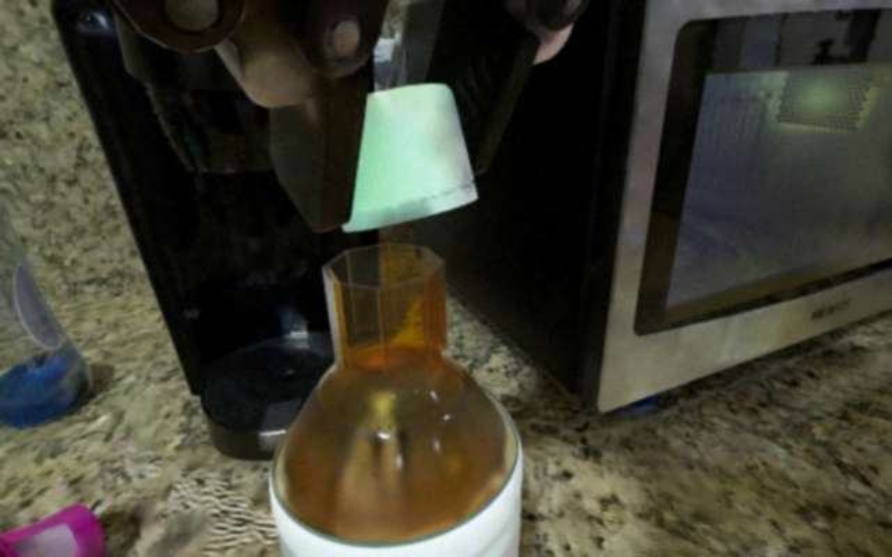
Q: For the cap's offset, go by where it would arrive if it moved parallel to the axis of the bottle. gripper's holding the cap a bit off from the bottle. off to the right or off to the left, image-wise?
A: to the right
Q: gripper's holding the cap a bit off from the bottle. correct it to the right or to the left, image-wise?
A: to the left
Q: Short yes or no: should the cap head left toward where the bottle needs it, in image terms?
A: Yes
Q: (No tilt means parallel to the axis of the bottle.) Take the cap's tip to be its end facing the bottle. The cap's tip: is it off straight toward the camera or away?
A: Toward, by 12°.
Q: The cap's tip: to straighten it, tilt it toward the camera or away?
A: Away, by 12°.
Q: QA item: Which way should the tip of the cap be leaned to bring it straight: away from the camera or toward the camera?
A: The tip should be leaned 12° away from the camera.
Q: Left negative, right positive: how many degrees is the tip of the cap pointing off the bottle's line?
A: 10°
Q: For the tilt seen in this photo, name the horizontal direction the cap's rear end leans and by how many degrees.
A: Left, 10°
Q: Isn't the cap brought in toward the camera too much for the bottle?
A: No
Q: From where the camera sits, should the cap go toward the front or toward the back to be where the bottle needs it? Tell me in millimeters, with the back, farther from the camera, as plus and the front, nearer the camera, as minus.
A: -6.2 mm
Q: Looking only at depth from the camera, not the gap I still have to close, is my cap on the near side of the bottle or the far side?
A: It's on the far side.
